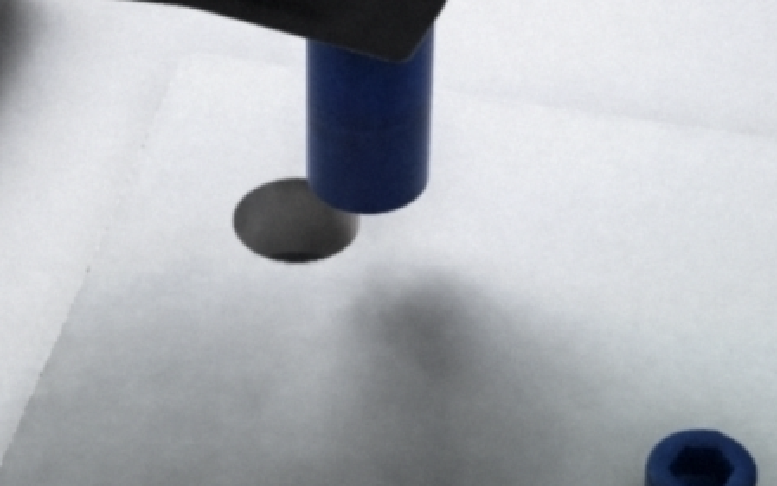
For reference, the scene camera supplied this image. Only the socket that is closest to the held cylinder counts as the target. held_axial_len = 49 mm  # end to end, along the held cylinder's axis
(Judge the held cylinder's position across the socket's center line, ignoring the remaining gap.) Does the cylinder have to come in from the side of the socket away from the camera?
No
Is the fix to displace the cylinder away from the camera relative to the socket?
Yes
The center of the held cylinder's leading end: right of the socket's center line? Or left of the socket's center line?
Right
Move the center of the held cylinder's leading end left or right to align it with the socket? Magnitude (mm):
9 mm left
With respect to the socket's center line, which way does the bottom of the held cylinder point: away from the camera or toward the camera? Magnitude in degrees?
1 degree toward
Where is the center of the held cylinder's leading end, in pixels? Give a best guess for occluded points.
(367, 176)
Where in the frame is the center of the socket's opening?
(296, 219)
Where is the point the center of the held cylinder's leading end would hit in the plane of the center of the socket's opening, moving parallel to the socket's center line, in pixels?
(366, 254)
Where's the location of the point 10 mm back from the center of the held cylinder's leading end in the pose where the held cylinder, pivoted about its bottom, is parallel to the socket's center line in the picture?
(368, 116)
